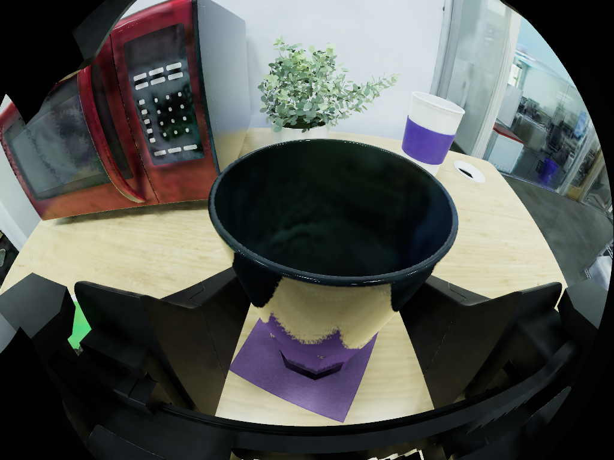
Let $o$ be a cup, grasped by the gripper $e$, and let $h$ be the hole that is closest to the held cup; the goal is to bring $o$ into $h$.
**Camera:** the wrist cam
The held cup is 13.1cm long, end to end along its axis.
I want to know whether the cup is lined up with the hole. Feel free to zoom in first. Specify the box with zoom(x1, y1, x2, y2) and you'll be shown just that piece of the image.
zoom(90, 130, 420, 460)
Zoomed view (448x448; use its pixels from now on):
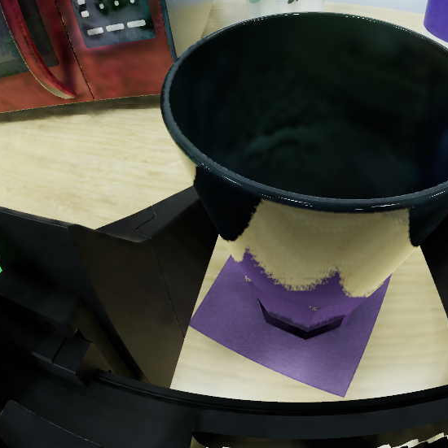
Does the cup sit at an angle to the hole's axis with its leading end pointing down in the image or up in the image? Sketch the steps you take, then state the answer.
Leading end at (307, 285)
50 mm back along its center line: (314, 243)
If it were straight, that would be at (315, 255)
The difference has a component of 11.6 px up in the image
At about 2.25 px/mm, that's 11.6 / 2.25 = 5.2 mm
Its back end leans asin(5.2 / 50) = 6° that way, so its leading end points down in the image
So: Down
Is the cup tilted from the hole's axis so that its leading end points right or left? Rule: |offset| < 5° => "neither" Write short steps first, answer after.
Leading end at (307, 285)
50 mm back along its center line: (314, 243)
If it were straight, that would be at (315, 255)
The difference has a component of 1.1 px left
At about 2.45 px/mm, that's 1.1 / 2.45 = 0.4 mm
Its back end leans asin(0.4 / 50) = 0° that way
So: neither
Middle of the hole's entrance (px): (307, 286)
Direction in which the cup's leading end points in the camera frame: [-0.02, 0.74, 0.67]
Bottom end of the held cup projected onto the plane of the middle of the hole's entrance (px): (307, 286)
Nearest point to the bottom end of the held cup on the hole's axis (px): (307, 285)
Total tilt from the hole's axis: 6°
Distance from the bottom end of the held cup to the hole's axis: 0.2 mm
